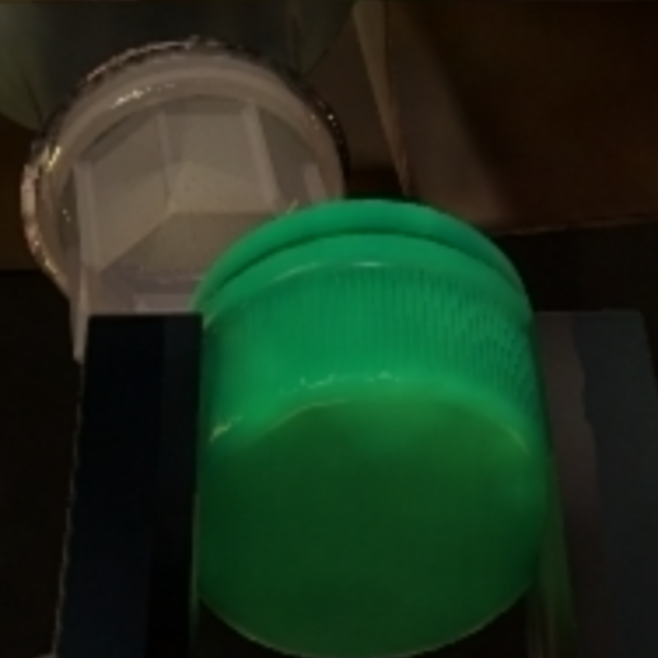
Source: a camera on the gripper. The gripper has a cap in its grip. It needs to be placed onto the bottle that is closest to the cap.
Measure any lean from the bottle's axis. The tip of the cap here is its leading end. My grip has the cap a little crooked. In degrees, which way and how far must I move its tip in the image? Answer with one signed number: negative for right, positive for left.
8°
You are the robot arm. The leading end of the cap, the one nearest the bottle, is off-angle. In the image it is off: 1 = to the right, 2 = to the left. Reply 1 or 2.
1
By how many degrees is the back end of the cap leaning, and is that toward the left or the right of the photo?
8°, toward the left.
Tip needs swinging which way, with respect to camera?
Away from the camera.
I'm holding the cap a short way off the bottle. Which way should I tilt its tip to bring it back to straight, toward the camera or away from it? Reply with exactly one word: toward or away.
away
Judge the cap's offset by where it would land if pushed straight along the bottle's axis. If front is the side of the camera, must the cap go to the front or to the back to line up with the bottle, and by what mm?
To the back, 0.6 mm.
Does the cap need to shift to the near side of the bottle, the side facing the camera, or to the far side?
far
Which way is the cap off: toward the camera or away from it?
Toward the camera, 0.6 mm.
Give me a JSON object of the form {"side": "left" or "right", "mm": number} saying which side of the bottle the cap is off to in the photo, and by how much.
{"side": "right", "mm": 9.8}
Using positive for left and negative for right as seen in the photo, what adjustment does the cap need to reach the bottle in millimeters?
+9.8 mm
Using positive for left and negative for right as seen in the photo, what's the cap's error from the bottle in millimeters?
-9.8 mm
